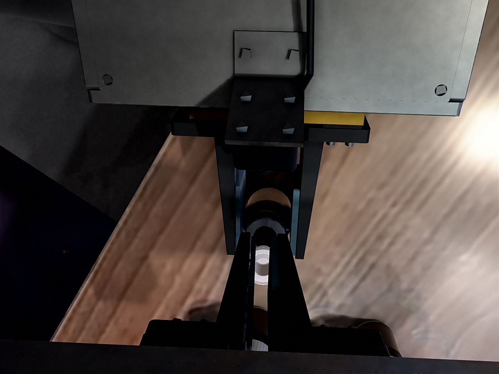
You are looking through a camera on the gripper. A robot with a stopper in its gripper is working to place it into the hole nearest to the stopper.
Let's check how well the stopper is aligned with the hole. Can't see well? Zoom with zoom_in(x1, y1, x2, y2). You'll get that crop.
zoom_in(190, 200, 290, 300)
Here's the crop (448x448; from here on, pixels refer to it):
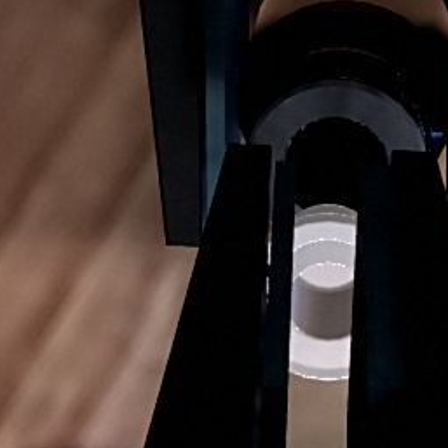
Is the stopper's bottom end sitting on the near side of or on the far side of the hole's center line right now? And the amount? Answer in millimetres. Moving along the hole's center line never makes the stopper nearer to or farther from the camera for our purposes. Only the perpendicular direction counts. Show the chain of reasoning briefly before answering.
Leading end at [328, 248], hole at [335, 169]
Gap along the axis ≈ 6.0 mm
Pushed straight in, it lands at [331, 224]
Its miss has a component of 55.9 px to the far side
Scale that way ≈ 8.85 px/mm
Offset = 55.9 / 8.85 = 6.3 mm
Answer: Far side, 6.3 mm
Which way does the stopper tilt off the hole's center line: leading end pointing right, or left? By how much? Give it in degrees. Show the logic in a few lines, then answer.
Leading end at [328, 248]
10 mm back along its center line: [328, 291]
If it were straight, that would be at [322, 289]
The difference has a component of 5.7 px right
At about 10.23 px/mm, that's 5.7 / 10.23 = 0.6 mm
Its rear end leans asin(0.6 / 10) = 3° that way, so its leading end points left
Answer: Left, 3°
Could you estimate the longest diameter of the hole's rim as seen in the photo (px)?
105 px
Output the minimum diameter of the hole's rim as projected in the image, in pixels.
97 px
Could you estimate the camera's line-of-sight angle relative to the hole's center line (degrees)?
22°
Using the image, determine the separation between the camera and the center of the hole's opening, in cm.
21.1 cm
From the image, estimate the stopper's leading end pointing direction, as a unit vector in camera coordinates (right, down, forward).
[0.03, -0.28, 0.96]
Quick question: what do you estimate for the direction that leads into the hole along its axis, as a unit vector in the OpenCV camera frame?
[0.09, -0.26, 0.96]
